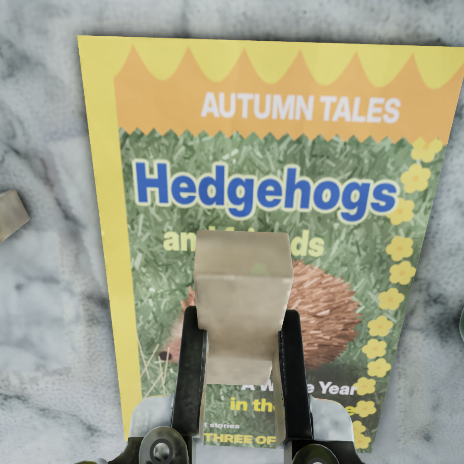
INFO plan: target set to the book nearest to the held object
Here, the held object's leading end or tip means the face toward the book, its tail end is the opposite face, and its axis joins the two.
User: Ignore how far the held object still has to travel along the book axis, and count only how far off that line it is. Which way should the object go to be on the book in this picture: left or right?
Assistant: right
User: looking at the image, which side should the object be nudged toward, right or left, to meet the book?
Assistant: right
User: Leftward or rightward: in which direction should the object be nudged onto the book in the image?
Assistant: Rightward
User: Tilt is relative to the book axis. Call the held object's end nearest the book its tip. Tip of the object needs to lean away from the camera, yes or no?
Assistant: Yes
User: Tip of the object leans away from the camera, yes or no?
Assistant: No
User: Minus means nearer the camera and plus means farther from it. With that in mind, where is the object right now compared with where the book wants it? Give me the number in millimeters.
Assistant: -14 mm
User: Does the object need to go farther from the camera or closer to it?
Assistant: Farther from the camera, by 14 mm.
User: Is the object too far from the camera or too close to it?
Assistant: Too close to the camera, by 14 mm.
